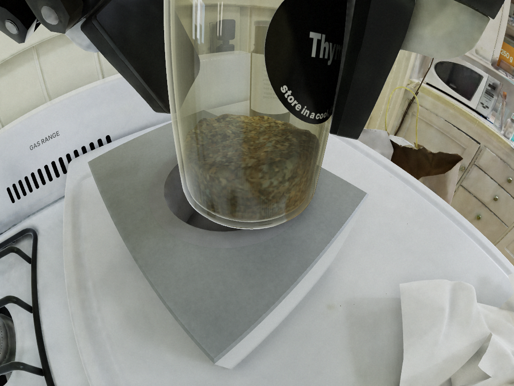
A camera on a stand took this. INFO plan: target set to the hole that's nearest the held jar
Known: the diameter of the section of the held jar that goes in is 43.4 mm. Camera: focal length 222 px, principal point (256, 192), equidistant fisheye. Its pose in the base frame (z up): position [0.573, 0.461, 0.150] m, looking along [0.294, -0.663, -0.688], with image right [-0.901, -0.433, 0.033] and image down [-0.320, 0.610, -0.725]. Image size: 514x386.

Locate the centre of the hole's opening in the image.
(227, 179)
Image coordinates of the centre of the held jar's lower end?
(248, 187)
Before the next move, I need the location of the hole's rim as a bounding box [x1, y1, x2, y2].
[163, 145, 291, 231]
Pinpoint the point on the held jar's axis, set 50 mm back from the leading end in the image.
(255, 25)
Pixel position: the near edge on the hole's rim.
(226, 232)
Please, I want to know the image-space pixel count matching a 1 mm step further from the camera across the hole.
1.8
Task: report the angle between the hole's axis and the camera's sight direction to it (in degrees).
50.2°
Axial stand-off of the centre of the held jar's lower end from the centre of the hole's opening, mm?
1.5 mm
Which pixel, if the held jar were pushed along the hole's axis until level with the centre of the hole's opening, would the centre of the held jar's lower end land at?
(248, 190)
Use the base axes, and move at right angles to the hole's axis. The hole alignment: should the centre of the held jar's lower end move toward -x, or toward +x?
+x
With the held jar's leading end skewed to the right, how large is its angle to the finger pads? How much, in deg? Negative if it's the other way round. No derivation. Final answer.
-1.2
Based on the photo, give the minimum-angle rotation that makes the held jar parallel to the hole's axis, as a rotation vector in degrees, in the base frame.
[-4, -1, 0]
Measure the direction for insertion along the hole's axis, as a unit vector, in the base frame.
[0.00, 0.00, -1.00]
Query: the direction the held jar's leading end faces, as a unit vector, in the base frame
[-0.02, 0.07, -1.00]
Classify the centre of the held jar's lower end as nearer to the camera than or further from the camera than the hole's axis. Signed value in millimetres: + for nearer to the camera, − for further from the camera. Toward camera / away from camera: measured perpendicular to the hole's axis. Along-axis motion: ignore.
6.4
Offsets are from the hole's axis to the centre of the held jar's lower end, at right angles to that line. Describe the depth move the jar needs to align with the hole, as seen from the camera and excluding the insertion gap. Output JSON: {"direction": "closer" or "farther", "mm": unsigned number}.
{"direction": "farther", "mm": 6.4}
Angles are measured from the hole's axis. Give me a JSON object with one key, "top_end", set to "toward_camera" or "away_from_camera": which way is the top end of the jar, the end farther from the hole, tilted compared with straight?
{"top_end": "away_from_camera"}
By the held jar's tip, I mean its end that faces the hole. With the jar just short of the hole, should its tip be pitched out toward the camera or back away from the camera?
Back away from the camera
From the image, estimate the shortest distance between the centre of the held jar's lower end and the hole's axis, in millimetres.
9.8 mm
